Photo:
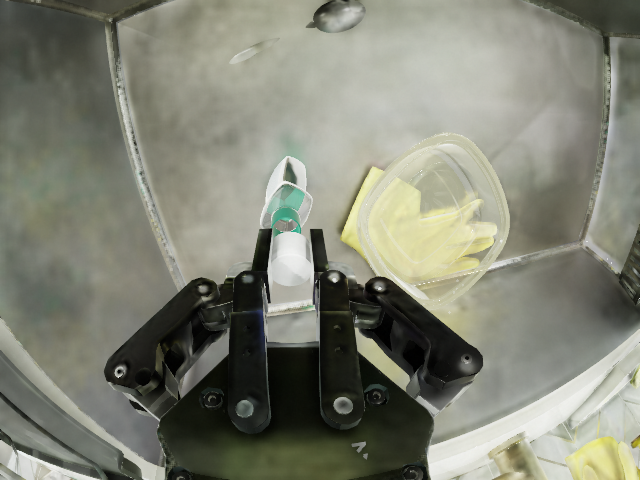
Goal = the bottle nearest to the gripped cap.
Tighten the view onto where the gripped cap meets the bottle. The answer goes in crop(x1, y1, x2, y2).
crop(220, 190, 320, 290)
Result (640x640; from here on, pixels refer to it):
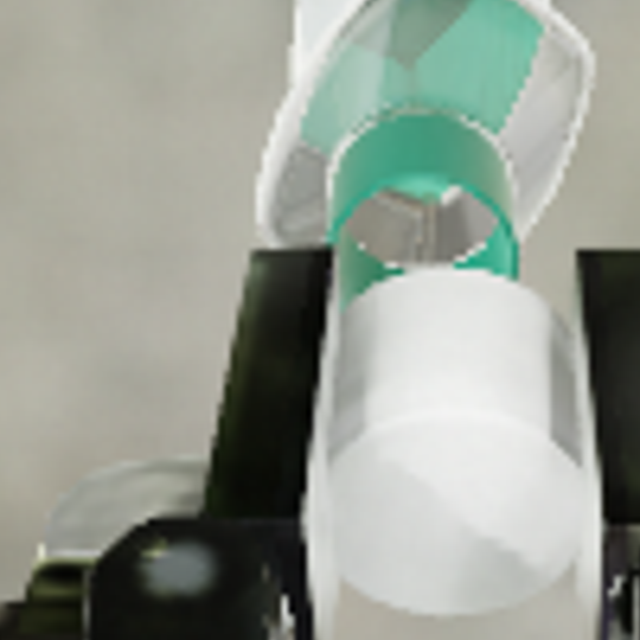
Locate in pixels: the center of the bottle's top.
[421, 262]
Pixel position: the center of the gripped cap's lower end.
[447, 374]
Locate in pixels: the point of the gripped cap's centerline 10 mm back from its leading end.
[449, 449]
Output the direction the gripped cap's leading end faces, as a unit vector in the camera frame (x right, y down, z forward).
[-0.10, -0.60, 0.79]
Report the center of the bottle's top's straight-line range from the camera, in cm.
19.0 cm
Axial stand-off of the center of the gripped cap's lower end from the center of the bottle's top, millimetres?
31.1 mm
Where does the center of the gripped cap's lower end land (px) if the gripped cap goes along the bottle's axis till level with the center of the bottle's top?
[442, 220]
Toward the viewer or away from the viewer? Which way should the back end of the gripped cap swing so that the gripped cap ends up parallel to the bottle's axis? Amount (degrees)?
toward, 8 degrees
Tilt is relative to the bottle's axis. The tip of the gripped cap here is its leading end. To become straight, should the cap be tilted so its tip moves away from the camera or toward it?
It should be tilted so its tip moves away from the camera.
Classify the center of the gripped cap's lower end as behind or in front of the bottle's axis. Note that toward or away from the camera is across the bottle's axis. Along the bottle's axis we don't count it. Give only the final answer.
in front
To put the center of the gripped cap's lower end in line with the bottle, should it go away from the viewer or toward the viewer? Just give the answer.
away
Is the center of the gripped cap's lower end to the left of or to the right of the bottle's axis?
right
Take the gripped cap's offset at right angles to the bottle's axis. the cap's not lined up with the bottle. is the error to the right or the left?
to the right
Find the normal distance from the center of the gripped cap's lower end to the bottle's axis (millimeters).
5.3 mm
